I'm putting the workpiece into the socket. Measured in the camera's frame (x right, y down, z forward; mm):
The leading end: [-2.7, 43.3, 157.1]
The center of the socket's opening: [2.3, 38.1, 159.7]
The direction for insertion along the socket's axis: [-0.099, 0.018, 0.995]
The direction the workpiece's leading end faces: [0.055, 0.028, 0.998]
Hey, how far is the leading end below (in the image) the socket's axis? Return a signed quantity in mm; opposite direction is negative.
+5.3
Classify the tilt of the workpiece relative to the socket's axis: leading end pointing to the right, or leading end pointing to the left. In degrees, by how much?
8.8 degrees right
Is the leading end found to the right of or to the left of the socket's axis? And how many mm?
5.1 mm left
